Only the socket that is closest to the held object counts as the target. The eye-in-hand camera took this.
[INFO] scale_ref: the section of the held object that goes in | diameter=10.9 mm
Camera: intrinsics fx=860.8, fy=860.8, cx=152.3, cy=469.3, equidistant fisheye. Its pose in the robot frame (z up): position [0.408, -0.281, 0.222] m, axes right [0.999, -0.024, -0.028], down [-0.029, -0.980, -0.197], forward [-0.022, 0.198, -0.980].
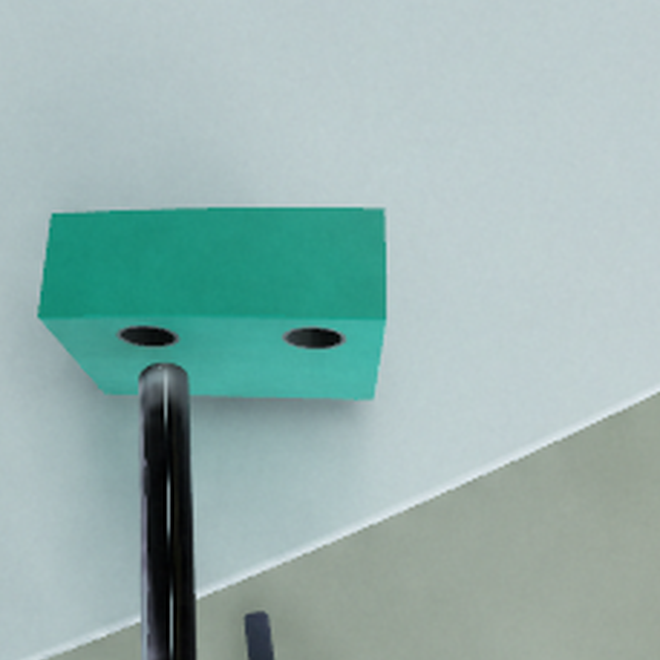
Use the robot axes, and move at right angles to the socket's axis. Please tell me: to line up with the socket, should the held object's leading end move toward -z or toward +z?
+z

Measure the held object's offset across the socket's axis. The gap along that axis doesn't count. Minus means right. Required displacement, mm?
4 mm

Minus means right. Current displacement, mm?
-4 mm

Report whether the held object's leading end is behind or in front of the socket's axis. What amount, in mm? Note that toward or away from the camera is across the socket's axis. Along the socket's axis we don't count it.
3 mm behind

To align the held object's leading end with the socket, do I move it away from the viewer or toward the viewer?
Toward

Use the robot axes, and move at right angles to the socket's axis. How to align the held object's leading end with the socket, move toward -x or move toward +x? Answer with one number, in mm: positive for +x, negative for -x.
-4

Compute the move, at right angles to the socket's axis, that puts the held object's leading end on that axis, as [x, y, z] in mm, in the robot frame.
[-3.7, 0.4, 3.5]

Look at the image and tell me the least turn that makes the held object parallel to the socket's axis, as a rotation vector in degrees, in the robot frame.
[9, -1, -5]

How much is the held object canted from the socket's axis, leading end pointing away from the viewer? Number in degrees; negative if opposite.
9

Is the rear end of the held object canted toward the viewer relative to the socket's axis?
Yes
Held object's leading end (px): [163, 370]
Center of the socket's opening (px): [148, 336]
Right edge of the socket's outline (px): [175, 339]
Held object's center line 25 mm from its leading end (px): [165, 478]
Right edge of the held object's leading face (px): [188, 371]
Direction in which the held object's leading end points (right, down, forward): [-0.01, -0.94, 0.35]
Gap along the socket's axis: 6 mm
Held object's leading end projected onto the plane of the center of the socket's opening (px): [165, 343]
